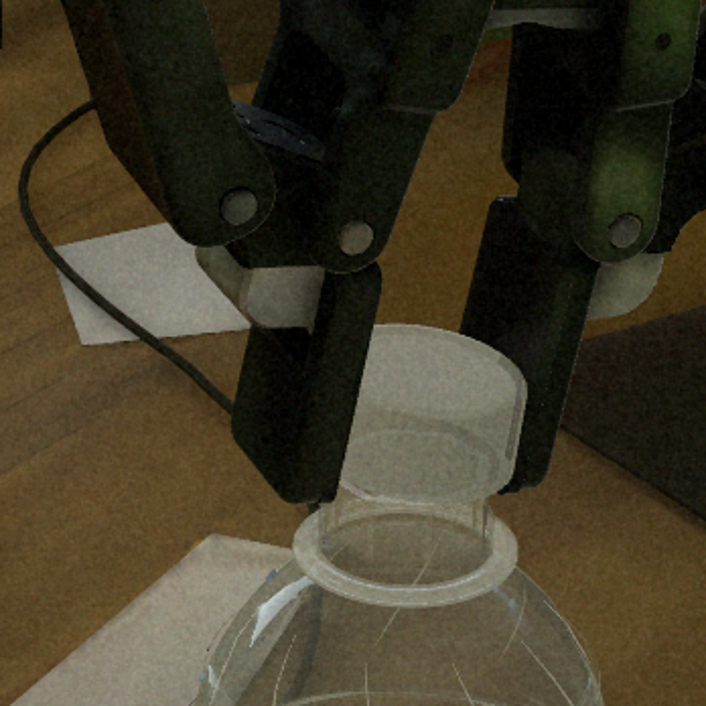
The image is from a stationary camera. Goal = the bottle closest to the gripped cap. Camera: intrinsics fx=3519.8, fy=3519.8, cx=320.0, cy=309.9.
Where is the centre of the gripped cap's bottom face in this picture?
(410, 453)

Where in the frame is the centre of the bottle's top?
(407, 466)

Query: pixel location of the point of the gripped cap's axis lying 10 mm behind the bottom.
(422, 389)

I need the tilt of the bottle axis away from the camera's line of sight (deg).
62 degrees

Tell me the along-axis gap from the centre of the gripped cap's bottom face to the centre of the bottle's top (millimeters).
3.7 mm

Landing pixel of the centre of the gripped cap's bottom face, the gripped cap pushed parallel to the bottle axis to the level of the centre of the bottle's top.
(409, 476)

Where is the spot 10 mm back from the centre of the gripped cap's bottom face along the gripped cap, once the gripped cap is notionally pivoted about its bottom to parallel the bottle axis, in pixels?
(412, 389)

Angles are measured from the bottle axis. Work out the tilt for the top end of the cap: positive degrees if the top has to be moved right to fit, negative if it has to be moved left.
-8°

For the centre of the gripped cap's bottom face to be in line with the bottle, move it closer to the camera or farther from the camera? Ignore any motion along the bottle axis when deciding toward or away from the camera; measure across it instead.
farther
